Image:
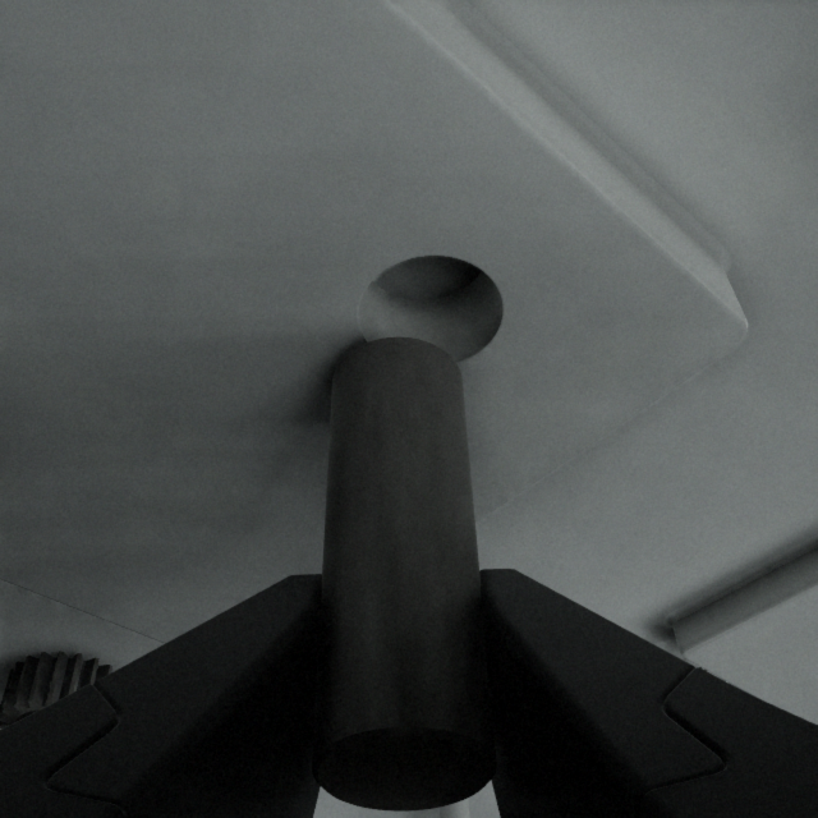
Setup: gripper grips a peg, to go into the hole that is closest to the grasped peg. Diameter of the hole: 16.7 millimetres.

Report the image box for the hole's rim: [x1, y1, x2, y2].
[359, 257, 501, 368]
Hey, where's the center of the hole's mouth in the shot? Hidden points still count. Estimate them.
(430, 315)
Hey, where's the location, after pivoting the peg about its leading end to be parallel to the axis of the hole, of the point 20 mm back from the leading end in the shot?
(403, 509)
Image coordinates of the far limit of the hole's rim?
(433, 369)
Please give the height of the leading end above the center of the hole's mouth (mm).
2
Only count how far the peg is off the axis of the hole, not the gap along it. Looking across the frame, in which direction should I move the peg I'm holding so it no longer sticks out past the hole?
To the right.
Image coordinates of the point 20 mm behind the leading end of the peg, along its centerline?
(399, 510)
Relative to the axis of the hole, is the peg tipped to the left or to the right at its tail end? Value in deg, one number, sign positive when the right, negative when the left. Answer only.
-1
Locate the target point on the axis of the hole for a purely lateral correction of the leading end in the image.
(431, 324)
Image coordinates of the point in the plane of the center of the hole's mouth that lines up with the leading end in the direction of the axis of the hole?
(397, 374)
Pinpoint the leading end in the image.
(397, 383)
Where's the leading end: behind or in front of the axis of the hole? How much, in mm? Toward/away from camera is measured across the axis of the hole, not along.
9 mm behind
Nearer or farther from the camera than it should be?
farther
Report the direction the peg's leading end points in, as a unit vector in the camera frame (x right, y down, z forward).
[-0.02, -0.71, 0.71]
